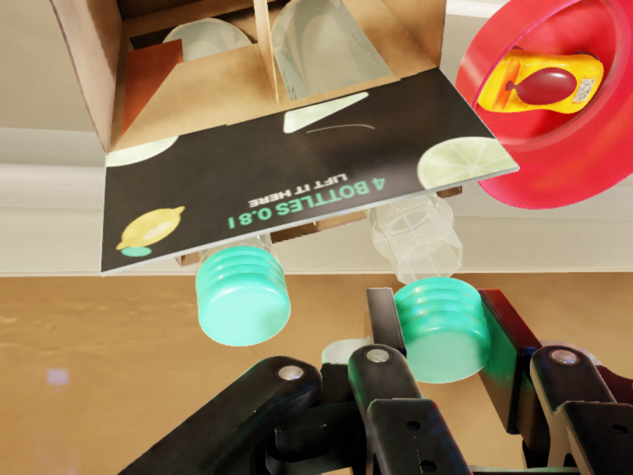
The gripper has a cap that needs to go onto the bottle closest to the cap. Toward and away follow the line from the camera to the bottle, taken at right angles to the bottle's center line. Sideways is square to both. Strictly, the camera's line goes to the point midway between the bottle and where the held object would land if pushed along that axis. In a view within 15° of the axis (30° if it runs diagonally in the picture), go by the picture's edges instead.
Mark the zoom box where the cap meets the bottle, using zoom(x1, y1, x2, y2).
zoom(350, 190, 550, 390)
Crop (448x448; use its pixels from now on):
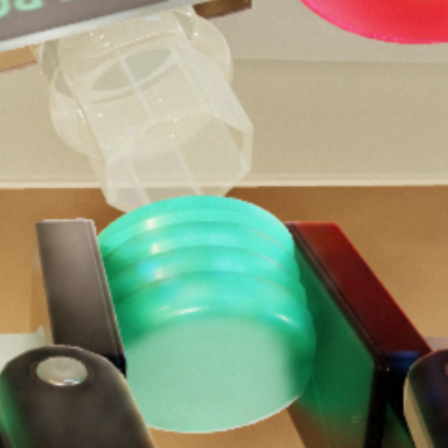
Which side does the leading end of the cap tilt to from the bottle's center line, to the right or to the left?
right
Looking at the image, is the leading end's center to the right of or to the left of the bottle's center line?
left
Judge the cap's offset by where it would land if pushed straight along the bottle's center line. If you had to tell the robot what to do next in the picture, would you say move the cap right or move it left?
I'd say move it right.
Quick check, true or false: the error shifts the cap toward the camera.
False
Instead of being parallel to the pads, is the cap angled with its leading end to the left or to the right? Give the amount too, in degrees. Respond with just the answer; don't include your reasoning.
left, 1°
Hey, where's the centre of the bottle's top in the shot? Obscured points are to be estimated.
[179, 165]
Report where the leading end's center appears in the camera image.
[187, 261]
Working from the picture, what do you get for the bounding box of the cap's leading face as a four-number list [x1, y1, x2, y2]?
[81, 190, 295, 325]
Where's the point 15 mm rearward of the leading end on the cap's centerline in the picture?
[204, 363]
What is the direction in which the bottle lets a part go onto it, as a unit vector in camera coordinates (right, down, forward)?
[-0.20, -0.64, 0.74]
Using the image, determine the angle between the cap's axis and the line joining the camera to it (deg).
51°
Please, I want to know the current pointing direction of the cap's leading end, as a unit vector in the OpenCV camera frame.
[0.01, -0.70, 0.72]
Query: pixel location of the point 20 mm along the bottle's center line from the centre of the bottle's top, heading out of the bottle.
[238, 281]
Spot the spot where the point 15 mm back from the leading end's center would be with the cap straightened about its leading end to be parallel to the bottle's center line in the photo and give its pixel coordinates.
[232, 357]
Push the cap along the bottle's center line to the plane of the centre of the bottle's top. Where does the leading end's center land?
[154, 193]
